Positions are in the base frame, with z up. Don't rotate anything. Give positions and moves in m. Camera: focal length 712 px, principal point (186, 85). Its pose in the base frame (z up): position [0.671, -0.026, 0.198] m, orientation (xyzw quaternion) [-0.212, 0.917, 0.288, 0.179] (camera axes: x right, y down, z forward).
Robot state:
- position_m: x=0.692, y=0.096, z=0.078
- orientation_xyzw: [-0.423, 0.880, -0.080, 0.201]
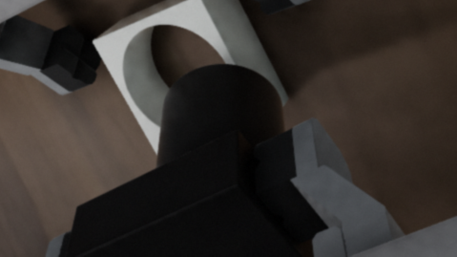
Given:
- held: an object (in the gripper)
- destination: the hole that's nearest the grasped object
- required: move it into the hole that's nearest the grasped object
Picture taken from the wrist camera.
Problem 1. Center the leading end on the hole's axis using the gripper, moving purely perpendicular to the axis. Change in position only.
x=0.020, y=0.009, z=0.000
